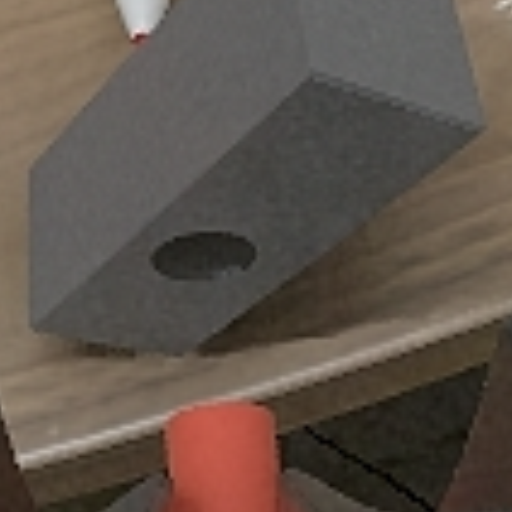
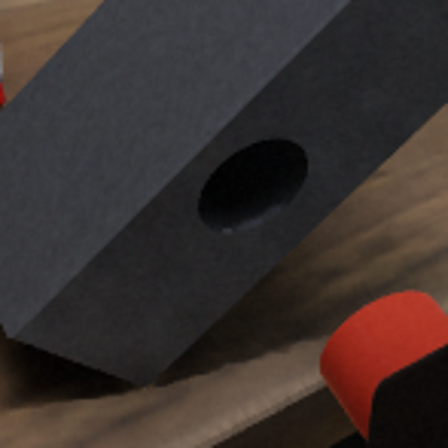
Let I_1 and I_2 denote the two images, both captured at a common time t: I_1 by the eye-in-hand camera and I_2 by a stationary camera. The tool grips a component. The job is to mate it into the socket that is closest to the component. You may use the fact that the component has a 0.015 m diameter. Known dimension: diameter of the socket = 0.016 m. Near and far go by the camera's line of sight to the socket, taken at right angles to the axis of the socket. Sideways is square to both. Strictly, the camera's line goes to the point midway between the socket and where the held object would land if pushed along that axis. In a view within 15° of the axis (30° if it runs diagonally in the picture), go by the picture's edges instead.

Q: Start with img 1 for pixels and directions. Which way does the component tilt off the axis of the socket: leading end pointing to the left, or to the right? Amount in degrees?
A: Right, 1 degree
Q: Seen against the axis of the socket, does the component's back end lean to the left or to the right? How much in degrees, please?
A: Left, 1 degree
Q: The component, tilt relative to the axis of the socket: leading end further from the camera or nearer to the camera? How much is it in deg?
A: 0 degrees
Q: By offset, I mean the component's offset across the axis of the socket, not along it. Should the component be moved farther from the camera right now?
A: Yes
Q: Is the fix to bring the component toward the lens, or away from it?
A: Away from the lens, 0.9 mm.
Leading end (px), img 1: x=219, y=419
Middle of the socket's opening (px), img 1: x=203, y=257
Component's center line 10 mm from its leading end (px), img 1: x=225, y=487
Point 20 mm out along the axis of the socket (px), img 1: x=215, y=380
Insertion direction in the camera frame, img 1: [-0.11, -0.77, 0.63]
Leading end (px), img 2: x=376, y=337
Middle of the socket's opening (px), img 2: x=253, y=187
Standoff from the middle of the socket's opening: 26.4 mm
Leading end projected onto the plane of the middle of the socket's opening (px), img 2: x=255, y=182
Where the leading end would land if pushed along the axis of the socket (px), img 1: x=203, y=255
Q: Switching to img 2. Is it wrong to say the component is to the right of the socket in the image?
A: No
